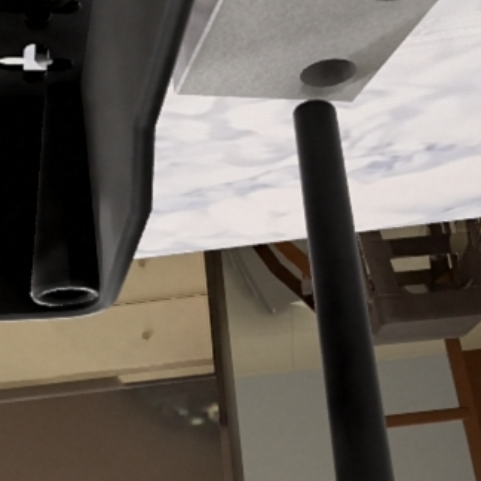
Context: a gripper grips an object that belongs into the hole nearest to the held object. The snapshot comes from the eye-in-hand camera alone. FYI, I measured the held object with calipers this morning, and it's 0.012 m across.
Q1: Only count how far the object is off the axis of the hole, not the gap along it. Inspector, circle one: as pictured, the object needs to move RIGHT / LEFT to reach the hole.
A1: Right

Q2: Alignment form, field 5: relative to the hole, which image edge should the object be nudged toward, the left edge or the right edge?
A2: Right edge

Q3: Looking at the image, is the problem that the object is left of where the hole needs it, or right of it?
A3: It's left of it.

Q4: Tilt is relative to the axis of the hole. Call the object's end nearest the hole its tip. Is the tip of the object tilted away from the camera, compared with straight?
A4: Yes

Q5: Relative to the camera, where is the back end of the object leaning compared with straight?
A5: Toward the camera

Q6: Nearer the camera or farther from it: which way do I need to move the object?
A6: Nearer the camera.

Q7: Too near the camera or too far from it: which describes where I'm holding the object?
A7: Too far from it.

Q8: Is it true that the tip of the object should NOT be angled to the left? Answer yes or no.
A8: no

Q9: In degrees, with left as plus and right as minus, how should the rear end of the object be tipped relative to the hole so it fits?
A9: -2°

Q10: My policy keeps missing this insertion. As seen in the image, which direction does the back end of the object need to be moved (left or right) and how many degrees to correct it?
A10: Right, 2 degrees
